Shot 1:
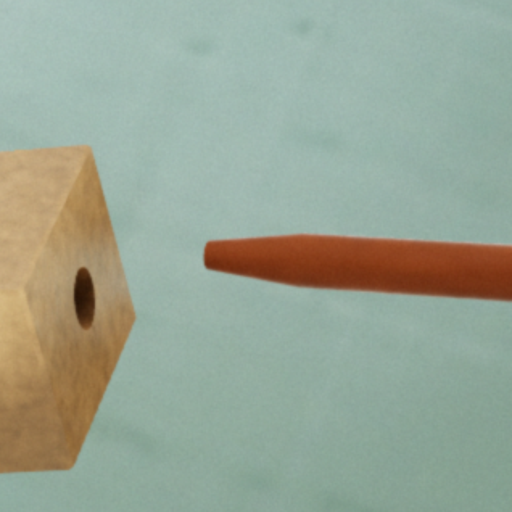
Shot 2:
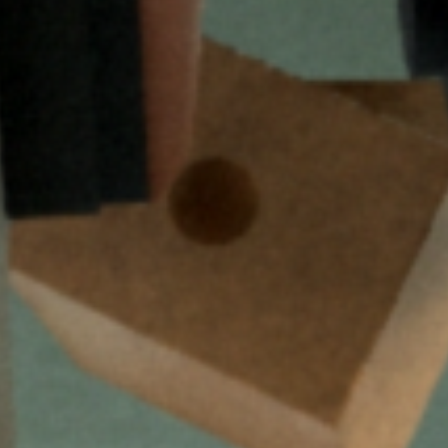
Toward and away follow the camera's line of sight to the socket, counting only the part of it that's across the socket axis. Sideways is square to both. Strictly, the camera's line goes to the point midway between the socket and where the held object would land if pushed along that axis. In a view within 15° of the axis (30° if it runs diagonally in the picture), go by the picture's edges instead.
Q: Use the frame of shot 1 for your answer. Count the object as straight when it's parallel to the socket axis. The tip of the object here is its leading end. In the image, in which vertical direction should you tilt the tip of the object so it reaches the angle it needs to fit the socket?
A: Down
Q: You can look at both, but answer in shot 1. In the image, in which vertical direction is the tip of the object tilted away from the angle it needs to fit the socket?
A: Up
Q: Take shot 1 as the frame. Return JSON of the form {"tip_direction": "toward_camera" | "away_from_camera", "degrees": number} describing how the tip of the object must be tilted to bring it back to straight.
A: {"tip_direction": "toward_camera", "degrees": 5}
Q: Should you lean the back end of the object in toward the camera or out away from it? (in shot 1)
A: away
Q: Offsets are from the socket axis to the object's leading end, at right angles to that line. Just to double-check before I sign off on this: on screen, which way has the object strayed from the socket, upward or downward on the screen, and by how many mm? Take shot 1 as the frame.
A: Upward, 4.2 mm
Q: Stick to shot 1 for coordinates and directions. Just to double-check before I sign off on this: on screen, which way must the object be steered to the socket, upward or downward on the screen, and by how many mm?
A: Downward, 4.2 mm
